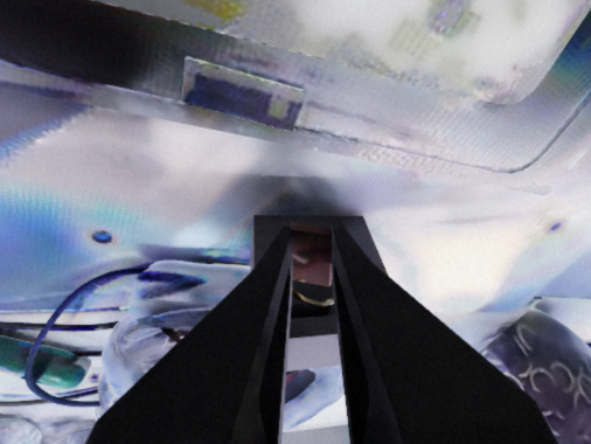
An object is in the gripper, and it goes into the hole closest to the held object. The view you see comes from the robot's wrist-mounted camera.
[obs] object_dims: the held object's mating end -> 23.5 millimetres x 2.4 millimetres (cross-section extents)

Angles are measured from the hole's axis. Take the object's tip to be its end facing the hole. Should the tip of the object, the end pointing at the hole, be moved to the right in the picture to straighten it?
No
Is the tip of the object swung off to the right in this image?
Yes.
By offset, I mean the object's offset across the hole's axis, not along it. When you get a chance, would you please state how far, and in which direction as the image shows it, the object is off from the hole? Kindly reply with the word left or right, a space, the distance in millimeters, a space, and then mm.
right 3.5 mm
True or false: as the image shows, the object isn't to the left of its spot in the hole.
True
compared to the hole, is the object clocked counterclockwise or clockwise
clockwise
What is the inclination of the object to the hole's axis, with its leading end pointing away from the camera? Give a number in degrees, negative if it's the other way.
3
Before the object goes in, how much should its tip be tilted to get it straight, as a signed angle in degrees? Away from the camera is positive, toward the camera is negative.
-3°
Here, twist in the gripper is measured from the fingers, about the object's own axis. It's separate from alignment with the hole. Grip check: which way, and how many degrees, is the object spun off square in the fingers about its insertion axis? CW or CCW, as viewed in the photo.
CW 14°
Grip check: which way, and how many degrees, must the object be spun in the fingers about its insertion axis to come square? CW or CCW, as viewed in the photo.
CCW 14°
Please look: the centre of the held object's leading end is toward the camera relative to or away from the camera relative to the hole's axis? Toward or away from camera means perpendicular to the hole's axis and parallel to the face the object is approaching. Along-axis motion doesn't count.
away
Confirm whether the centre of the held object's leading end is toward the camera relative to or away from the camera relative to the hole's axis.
away
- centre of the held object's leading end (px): (313, 304)
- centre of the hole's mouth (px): (303, 310)
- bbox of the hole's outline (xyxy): [271, 302, 333, 319]
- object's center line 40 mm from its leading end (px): (310, 241)
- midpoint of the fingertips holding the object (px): (311, 235)
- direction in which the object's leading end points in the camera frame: [0.02, 0.83, 0.55]
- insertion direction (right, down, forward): [-0.17, 0.83, 0.54]
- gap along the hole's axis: 0.7 mm
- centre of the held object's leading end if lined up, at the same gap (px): (303, 309)
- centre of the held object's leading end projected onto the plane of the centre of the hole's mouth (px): (313, 305)
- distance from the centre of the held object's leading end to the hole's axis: 5.1 mm
